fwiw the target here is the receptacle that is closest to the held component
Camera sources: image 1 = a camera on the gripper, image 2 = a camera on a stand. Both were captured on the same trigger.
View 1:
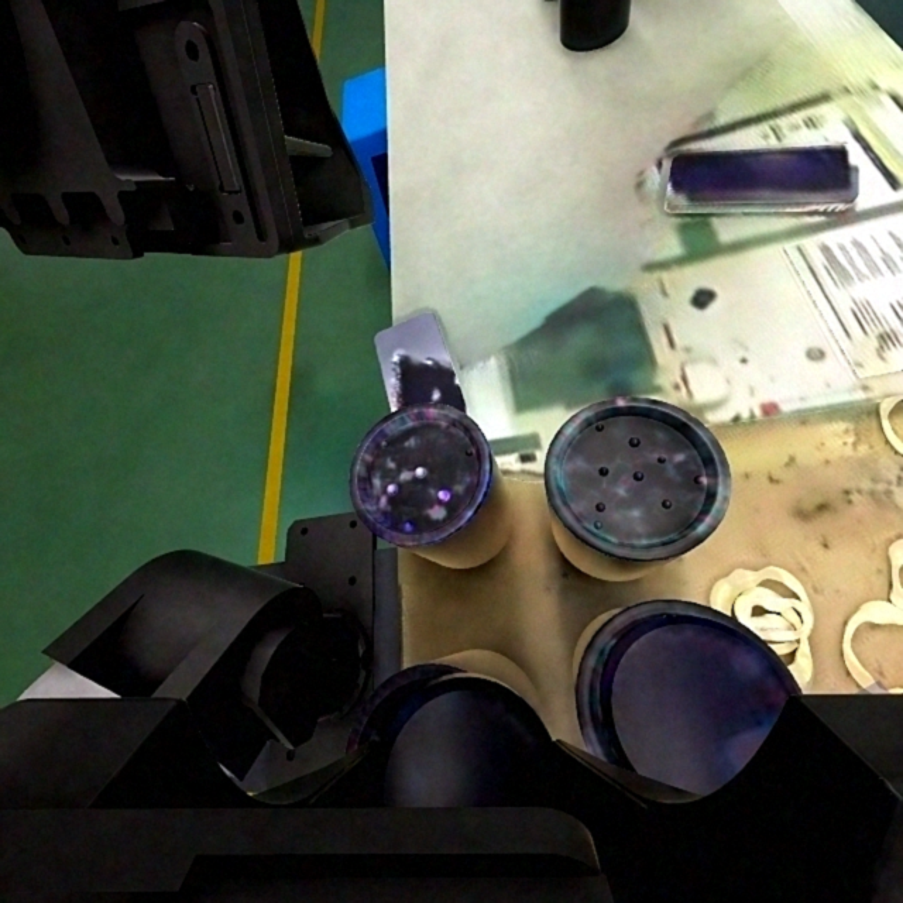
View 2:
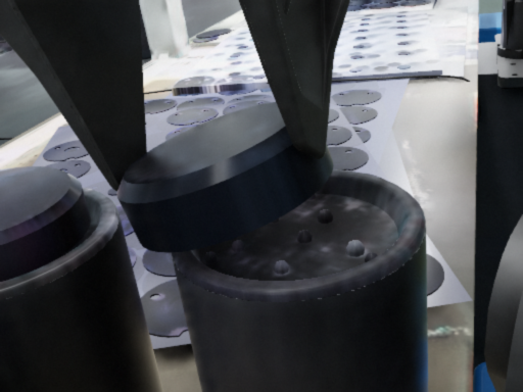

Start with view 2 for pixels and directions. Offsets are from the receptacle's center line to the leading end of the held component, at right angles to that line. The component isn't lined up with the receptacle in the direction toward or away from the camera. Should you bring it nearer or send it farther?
Nearer

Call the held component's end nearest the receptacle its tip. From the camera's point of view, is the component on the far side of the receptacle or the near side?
The far side

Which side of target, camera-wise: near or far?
Far.

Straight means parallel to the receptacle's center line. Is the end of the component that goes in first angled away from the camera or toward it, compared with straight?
toward

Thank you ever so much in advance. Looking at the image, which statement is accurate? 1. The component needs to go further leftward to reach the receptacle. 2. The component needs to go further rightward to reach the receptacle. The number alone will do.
2

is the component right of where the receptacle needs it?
no

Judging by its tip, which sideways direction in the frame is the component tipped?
Right

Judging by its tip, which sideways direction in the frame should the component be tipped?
Left

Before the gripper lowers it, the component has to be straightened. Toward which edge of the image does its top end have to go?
Right
